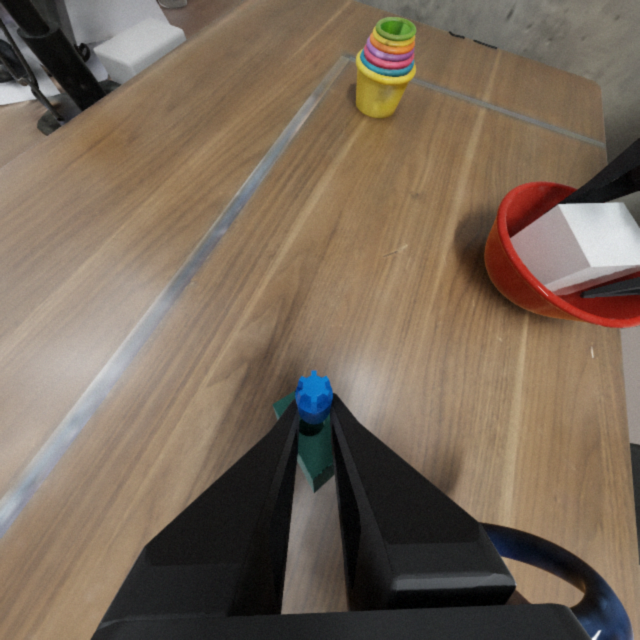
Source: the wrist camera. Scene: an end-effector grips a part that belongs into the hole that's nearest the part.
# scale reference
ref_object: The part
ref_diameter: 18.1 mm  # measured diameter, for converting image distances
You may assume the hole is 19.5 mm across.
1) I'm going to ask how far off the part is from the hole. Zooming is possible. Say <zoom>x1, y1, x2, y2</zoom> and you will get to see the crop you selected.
<zoom>260, 370, 380, 490</zoom>
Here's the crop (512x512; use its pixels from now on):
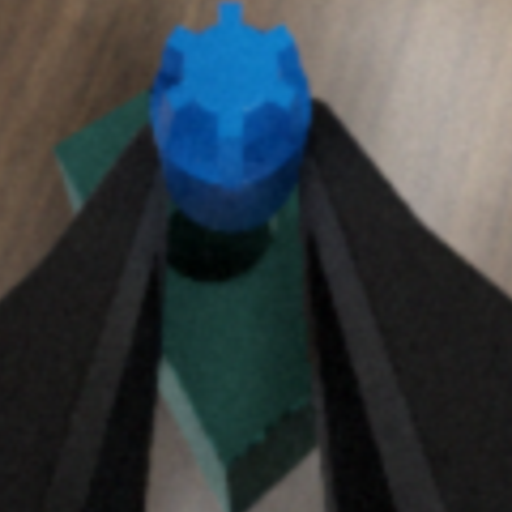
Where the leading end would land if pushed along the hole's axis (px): (234, 237)
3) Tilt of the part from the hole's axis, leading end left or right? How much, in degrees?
0°
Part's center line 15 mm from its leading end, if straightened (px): (229, 99)
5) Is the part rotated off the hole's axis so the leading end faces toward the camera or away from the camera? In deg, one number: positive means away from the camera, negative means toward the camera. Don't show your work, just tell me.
7
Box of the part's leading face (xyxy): [163, 90, 299, 233]
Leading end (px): (231, 158)
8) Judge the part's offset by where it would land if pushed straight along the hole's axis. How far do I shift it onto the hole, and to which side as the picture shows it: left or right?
3.0 mm to the left
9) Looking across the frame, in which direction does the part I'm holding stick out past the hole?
To the right.
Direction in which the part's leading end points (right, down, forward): [-0.02, 0.67, 0.74]
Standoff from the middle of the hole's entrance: 25.2 mm
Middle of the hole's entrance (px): (213, 213)
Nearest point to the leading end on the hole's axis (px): (207, 132)
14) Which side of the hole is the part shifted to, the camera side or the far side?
The camera side, 3.7 mm.
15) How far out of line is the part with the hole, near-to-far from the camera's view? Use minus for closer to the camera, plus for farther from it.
-3.7 mm
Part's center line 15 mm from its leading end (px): (231, 114)
